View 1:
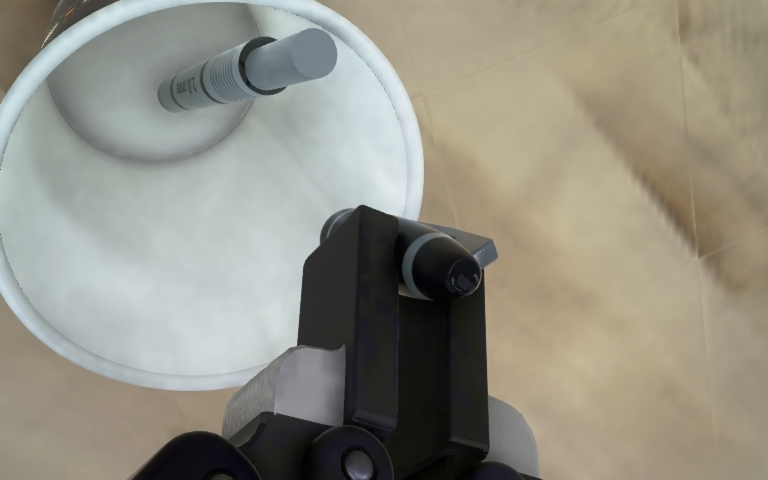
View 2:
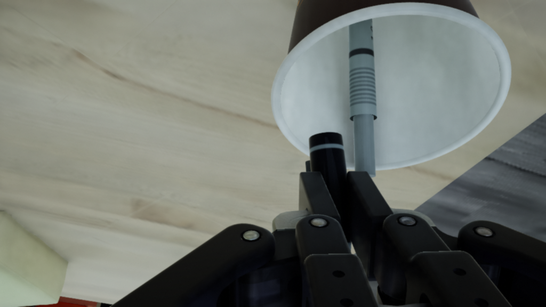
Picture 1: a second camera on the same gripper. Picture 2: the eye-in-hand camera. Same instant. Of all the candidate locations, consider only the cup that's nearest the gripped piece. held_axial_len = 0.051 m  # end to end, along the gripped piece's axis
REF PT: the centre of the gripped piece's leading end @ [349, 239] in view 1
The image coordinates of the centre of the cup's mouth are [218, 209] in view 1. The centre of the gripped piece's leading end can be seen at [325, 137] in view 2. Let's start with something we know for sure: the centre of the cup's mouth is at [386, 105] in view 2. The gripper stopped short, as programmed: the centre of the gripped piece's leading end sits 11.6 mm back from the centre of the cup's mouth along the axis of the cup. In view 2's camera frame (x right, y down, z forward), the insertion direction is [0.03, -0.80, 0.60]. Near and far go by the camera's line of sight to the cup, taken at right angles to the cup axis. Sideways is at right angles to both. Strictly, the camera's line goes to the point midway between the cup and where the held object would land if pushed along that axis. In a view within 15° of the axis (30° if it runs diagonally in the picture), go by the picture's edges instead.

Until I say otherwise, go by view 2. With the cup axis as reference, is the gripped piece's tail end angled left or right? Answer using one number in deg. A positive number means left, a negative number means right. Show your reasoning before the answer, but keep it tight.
Leading end at [325, 137]
20 mm back along its center line: [330, 189]
If it were straight, that would be at [327, 181]
The difference has a component of 1.1 px right
At about 2.8 px/mm, that's 1.1 / 2.8 = 0.4 mm
Its tail end leans asin(0.4 / 20) = 1° that way, so its leading end points left
Final answer: -1
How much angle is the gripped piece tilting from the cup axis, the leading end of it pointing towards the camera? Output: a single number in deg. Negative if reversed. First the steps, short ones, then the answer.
If it were straight, the gripped piece would be seen about 51° from end-on
It's seen about 72° from end-on
Its tail end leans 72 - 51 = 21° farther from the camera, so its leading end points closer to the camera
Final answer: 21
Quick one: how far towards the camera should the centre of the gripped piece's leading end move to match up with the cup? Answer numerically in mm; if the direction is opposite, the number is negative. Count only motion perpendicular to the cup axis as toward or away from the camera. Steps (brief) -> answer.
View 2: leading end at [325, 137], cup at [386, 105]
View 1: leading end at [349, 239], cup at [218, 209]
Let g be the gap along the axis, d the offset away from view 2's camera, and s the offset to the right in view 2
s ≈ -24.0 mm
In view 2 it looks 7.9 mm out along the axis: 0.75 g + 0.66 d + 0.06 s = 7.9
In view 1 it looks 14.6 mm out along the axis: 0.45 g - 0.79 d - 0.42 s = 14.6
Solving: g = 11.6 mm, d = 0.9 mm
Final answer: 0.9
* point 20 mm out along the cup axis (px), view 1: [237, 257]
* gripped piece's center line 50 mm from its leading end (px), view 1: [463, 275]
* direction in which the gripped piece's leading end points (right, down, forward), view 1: [-0.37, -0.10, 0.92]
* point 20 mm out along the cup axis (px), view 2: [393, 147]
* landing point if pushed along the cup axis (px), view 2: [324, 114]
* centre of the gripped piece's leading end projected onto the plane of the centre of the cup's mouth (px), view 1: [333, 214]
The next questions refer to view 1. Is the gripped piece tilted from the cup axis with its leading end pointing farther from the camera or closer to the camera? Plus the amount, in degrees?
farther, 18°
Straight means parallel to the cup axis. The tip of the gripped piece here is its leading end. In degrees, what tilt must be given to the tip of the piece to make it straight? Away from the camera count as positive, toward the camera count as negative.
-18°
